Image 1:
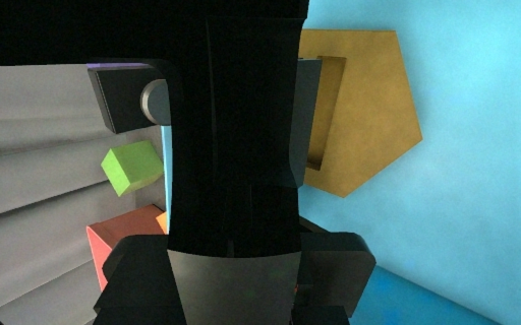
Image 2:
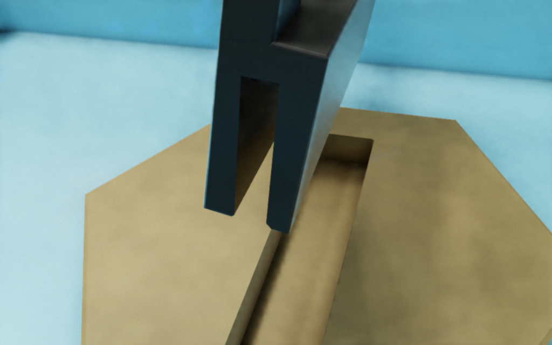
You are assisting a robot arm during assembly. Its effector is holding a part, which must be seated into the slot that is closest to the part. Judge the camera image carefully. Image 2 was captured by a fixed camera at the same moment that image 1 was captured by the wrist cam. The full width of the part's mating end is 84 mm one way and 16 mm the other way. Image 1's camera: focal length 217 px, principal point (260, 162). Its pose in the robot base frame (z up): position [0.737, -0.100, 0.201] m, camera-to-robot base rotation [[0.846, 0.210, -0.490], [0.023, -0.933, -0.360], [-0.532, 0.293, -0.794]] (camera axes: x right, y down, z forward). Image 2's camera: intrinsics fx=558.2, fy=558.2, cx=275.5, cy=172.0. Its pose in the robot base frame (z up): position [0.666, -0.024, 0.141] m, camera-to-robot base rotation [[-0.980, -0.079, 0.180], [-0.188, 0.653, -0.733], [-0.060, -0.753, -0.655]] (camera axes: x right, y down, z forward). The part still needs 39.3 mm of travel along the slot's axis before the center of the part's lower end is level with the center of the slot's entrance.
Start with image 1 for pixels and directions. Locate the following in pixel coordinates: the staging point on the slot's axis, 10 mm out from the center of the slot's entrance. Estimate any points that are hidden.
(314, 119)
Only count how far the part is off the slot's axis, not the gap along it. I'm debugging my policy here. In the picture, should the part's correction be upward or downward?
Upward
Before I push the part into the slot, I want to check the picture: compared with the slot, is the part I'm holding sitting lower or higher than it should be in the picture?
lower
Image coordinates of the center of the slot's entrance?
(318, 117)
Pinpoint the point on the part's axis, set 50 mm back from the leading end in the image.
(246, 150)
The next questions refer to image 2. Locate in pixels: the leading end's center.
(301, 110)
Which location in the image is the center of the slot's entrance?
(310, 231)
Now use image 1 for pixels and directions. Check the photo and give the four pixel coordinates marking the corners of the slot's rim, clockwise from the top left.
(317, 55), (347, 57), (319, 171), (296, 163)
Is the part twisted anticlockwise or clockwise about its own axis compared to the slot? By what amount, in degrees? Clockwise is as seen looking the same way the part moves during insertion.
0 degrees
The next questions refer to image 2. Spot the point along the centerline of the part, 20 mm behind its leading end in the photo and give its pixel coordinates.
(318, 29)
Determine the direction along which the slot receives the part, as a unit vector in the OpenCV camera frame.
[0.06, 0.75, 0.66]
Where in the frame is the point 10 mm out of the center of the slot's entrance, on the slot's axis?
(309, 205)
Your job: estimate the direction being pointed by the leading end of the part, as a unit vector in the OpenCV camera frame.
[-0.15, 0.78, 0.61]
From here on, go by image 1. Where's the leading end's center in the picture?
(301, 128)
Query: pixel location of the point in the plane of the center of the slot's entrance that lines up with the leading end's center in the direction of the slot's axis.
(320, 120)
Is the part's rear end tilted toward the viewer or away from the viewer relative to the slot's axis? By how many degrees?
away, 12 degrees
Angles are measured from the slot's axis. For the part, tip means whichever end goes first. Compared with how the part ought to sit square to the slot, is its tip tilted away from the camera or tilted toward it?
Toward it
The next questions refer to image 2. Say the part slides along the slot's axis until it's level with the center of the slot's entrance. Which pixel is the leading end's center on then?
(306, 226)
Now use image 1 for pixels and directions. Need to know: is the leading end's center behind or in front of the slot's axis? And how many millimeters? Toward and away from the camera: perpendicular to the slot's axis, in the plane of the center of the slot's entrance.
0 mm
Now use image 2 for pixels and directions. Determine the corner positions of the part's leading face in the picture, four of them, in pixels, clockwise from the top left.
(309, 35), (362, 49), (288, 236), (201, 209)
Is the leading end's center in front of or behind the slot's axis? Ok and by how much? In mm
behind, 2 mm
